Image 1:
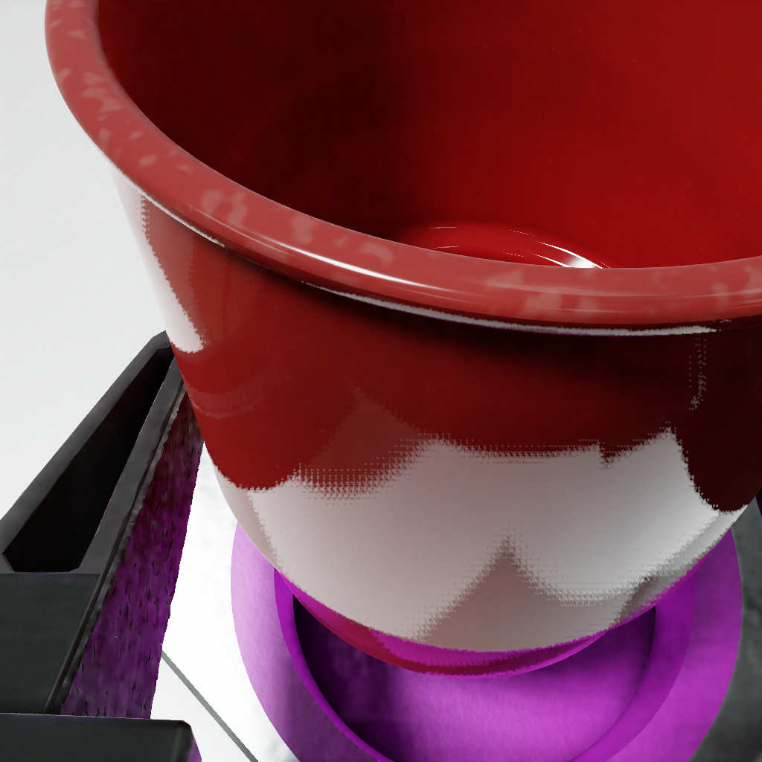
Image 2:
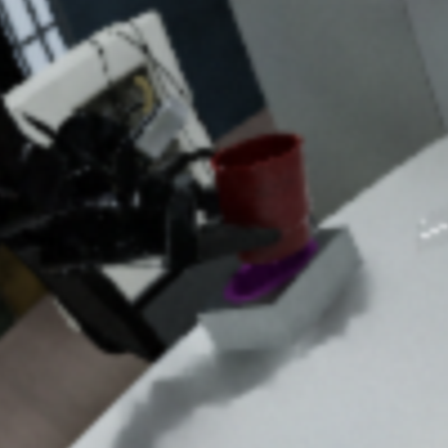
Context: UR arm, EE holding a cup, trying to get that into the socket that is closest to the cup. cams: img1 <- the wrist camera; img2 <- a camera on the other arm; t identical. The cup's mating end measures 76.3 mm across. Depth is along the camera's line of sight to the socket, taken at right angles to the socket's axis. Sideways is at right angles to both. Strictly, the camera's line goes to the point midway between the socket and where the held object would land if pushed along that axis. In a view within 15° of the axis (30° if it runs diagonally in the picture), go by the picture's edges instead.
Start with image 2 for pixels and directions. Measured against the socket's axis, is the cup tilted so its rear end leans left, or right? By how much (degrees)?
Right, 13°
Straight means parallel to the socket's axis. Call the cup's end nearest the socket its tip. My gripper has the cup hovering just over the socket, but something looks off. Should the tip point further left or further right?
Further right.
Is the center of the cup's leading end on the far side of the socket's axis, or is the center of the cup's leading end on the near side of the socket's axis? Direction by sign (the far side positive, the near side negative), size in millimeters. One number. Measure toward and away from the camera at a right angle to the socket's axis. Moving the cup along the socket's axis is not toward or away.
3.5
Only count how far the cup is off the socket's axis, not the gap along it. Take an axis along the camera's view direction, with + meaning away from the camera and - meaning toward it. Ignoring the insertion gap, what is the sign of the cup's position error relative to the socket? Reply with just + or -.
+
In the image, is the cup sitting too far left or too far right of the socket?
Right
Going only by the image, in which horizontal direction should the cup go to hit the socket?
Leftward
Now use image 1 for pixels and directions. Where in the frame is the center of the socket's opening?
(481, 560)
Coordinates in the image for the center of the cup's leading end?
(457, 478)
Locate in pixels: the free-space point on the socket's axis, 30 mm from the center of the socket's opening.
(498, 522)
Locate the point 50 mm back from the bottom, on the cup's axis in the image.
(489, 272)
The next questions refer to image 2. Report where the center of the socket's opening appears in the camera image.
(269, 268)
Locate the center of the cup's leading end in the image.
(273, 246)
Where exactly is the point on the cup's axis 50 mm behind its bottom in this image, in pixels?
(263, 192)
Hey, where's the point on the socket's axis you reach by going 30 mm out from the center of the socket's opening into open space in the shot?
(255, 239)
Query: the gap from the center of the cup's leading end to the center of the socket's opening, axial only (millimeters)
14.9 mm
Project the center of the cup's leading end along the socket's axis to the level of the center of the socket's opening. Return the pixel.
(280, 260)
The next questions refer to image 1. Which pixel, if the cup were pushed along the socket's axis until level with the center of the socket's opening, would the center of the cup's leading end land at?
(453, 501)
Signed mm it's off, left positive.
4.9 mm
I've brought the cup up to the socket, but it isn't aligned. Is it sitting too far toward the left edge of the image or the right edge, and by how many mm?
The left edge, 4.9 mm
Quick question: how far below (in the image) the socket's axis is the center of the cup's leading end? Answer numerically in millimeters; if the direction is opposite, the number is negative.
-11.2
